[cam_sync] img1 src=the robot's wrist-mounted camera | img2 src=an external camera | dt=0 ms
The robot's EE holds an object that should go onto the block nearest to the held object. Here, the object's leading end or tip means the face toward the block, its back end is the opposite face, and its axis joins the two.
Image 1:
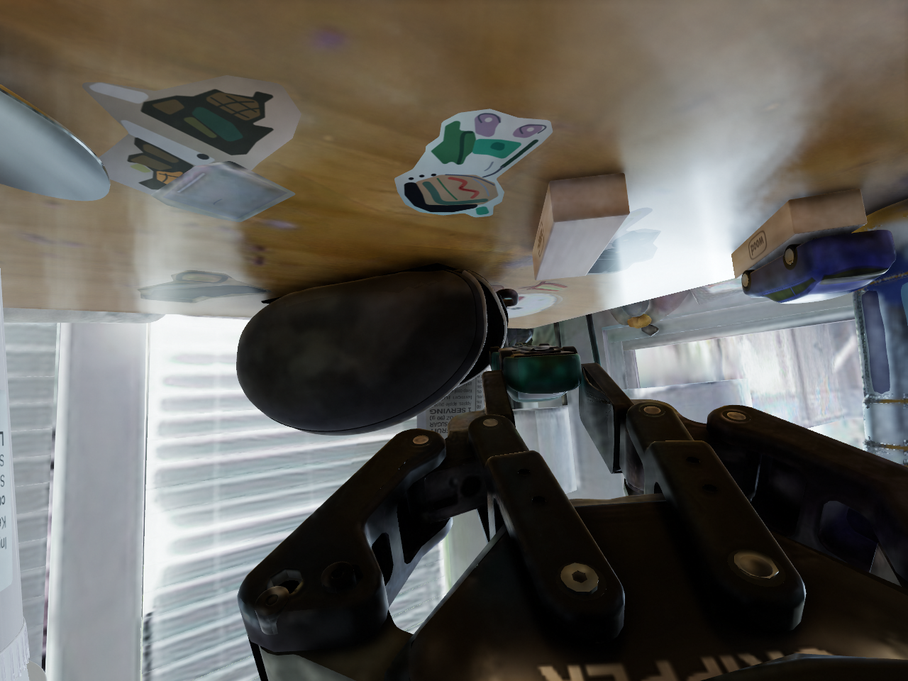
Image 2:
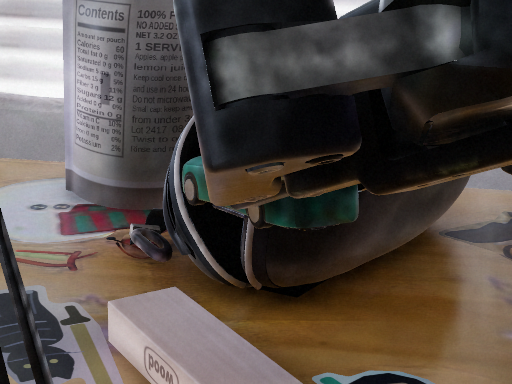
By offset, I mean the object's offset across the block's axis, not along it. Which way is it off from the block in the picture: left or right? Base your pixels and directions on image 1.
Left

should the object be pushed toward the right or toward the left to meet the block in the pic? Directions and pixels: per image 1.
toward the right

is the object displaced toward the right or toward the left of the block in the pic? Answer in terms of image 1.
toward the left

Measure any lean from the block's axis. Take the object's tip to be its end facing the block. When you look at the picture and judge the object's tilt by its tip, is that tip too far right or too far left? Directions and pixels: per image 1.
The tip is too far right.

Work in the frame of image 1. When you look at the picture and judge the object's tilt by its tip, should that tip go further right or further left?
The tip should go further left.

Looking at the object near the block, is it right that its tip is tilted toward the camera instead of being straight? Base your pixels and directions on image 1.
Yes

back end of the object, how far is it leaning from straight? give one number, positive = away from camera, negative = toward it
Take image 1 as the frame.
+8.0°

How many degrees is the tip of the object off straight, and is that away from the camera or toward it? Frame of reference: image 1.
8.0°, toward the camera
